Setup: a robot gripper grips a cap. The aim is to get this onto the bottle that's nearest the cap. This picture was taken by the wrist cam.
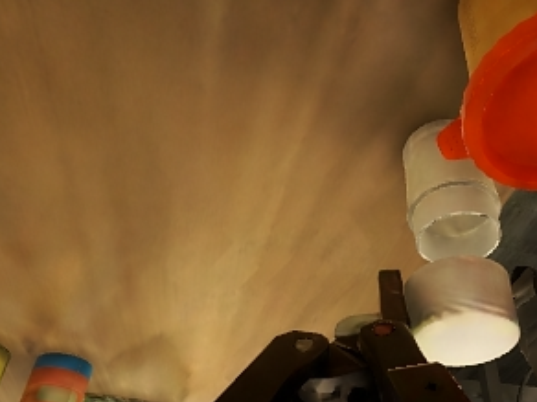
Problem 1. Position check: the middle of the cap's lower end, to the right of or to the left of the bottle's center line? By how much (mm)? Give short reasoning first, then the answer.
Leading end at x=455, y=287, bottle at x=458, y=240
Gap along the axis ≈ 22.1 mm
Pushed straight on, it lands at x=447, y=233
Its miss has a component of 9.9 px left
Scale that way ≈ 2.96 px/mm
Offset = 9.9 / 2.96 = 3.3 mm
Answer: left, 3.3 mm
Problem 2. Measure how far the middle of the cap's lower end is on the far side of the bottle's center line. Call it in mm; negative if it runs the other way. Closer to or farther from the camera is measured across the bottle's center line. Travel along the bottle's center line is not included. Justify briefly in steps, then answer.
Leading end at x=455, y=287, bottle at x=458, y=240
Gap along the axis ≈ 22.1 mm
Pushed straight on, it lands at x=447, y=233
Its miss has a component of 8.9 px to the near side
Scale that way ≈ 1.82 px/mm
Offset = 8.9 / 1.82 = 4.9 mm
Answer: -4.9
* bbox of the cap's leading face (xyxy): [403, 255, 508, 314]
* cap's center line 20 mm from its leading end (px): x=464, y=343
